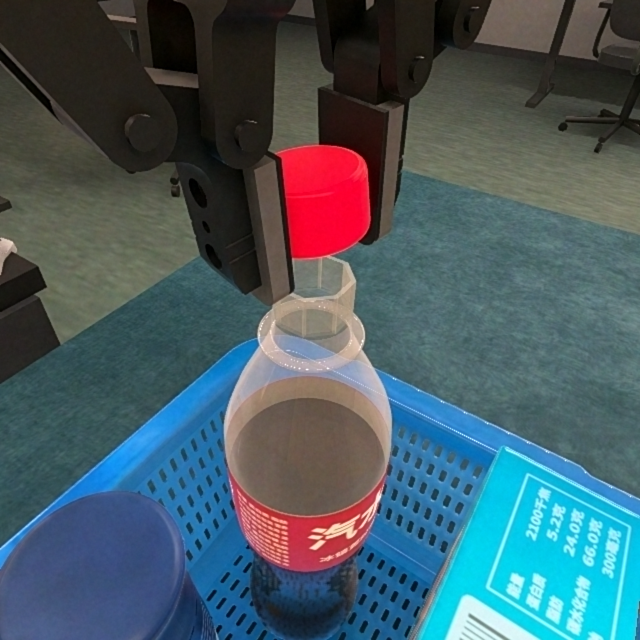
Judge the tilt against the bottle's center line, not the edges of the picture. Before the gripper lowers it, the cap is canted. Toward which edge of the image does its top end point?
Left
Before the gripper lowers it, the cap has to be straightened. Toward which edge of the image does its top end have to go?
Right
